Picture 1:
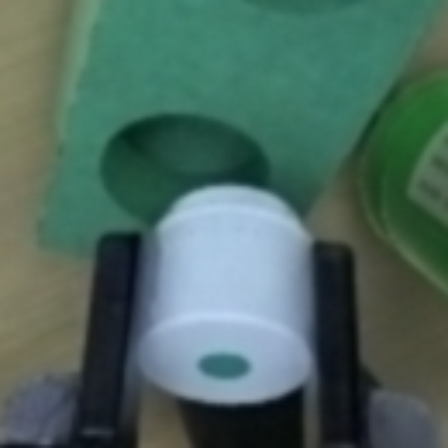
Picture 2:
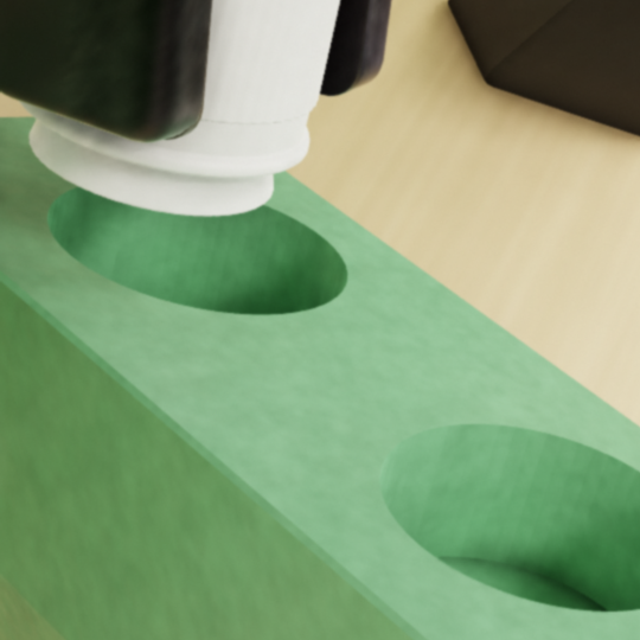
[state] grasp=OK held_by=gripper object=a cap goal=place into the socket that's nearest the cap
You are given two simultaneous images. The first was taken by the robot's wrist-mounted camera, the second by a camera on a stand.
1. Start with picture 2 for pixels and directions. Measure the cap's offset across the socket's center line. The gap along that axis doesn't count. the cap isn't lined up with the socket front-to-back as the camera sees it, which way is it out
forward, toward the camera

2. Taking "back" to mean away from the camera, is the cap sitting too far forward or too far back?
too far forward

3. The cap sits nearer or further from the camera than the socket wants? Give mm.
Nearer, 7.2 mm.

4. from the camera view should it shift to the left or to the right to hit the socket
to the right

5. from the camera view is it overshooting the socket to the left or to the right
to the left
